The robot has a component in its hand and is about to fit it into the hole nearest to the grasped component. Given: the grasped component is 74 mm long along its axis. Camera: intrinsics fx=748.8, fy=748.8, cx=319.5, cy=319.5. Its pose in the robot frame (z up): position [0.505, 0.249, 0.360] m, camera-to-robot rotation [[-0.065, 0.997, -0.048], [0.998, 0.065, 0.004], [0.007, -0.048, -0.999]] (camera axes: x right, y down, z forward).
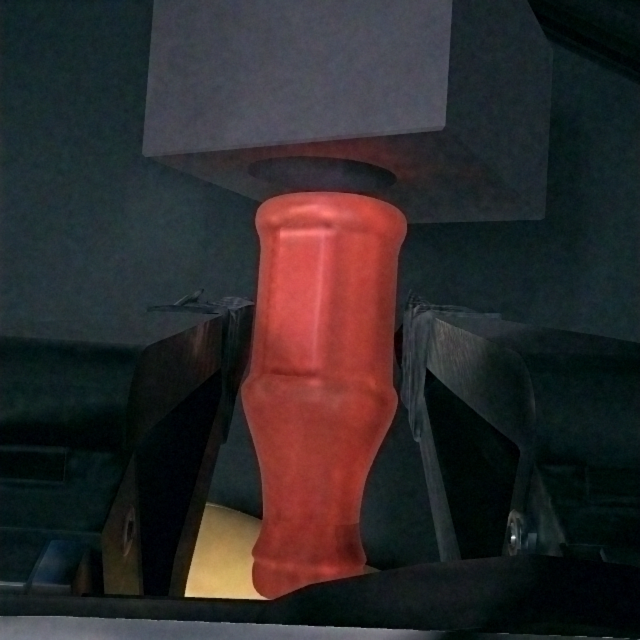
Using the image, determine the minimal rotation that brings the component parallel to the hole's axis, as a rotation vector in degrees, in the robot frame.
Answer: [0, 6, 0]
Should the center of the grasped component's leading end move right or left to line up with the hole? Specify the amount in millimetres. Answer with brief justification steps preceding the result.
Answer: Leading end at (332, 211), hole at (321, 175)
Gap along the axis ≈ 8.8 mm
Pushed straight in, it lands at (334, 168)
Its miss has a component of 12.6 px right
Scale that way ≈ 4.84 px/mm
Offset = 12.6 / 4.84 = 2.6 mm
Answer: left, 2.6 mm
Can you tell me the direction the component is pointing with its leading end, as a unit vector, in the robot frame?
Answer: [-1.00, 0.00, -0.10]
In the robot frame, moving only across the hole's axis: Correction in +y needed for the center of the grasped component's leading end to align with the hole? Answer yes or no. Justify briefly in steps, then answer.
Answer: Move right ≈ -2.6 mm, along [0.00, 1.00, 0.00]
Move away from the camera ≈ 6.8 mm, along [0.00, 0.00, -1.00]
y: -2.6 × 1.0 + 6.8 × 0.0 = -2.6 mm
Answer: no
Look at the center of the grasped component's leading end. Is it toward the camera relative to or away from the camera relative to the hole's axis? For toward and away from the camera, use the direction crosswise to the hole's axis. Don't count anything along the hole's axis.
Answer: toward
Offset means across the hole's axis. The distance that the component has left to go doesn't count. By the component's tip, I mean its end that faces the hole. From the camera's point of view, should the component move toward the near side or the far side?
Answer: Toward the far side.
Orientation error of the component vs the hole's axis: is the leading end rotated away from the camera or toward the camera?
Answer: away
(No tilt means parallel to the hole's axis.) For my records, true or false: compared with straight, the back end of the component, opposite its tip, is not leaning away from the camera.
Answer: True
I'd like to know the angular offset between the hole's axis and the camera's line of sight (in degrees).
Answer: 76°
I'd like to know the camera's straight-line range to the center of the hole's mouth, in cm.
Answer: 16.1 cm
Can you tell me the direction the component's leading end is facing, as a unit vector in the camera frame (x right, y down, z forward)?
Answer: [0.06, -0.99, 0.15]
